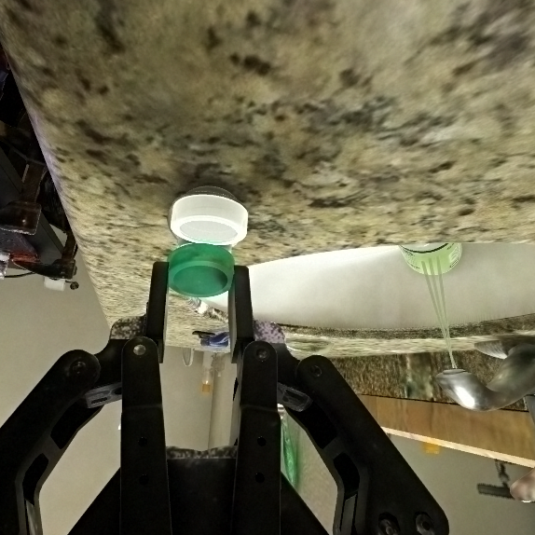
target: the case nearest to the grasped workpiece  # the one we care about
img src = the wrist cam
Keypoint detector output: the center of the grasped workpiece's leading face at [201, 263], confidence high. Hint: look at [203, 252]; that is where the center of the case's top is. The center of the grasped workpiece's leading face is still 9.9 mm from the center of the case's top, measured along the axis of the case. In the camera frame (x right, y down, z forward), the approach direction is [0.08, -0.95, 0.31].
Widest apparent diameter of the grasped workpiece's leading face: 69 px
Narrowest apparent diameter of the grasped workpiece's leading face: 39 px
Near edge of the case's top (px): [205, 242]
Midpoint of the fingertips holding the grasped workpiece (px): [200, 278]
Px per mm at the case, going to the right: 2.0
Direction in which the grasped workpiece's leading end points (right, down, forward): [-0.02, -0.81, 0.59]
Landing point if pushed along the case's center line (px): [203, 243]
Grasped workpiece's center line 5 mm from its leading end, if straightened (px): [199, 274]

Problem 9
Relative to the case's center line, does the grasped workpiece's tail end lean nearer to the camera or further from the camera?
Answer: Nearer

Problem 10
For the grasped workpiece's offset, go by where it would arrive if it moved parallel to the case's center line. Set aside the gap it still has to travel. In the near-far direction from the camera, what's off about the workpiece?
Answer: It's too near the camera.

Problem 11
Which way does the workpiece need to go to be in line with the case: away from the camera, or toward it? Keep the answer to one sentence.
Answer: It needs to go away from the camera.

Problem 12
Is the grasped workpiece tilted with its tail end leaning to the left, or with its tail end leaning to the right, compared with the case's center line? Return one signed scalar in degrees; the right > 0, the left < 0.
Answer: 4

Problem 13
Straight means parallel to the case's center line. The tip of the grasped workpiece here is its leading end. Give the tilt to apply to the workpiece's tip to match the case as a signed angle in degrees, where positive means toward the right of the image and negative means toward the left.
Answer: +4°
